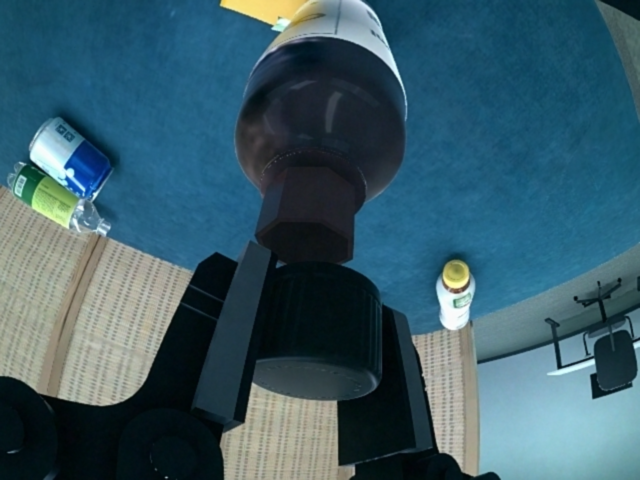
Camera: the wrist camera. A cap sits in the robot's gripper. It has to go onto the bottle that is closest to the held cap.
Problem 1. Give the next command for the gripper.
Swing the cap's rear end 12 degrees away from the viewer, pivoting on its leading end. Move the cap 4.6 mm to the left and 4.1 mm toward the viewer. Then guide it straight on.
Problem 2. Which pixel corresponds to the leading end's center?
[318, 304]
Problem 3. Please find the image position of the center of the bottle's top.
[305, 248]
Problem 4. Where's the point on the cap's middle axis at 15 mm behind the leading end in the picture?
[310, 363]
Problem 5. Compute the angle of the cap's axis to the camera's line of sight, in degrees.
57 degrees
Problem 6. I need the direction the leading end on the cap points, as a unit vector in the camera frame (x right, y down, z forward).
[0.10, -0.70, 0.71]
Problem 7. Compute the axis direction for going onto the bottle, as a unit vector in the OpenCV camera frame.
[0.09, -0.83, 0.55]
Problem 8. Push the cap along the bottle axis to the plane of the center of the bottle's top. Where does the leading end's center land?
[322, 258]
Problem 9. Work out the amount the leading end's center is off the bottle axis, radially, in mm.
6.2 mm
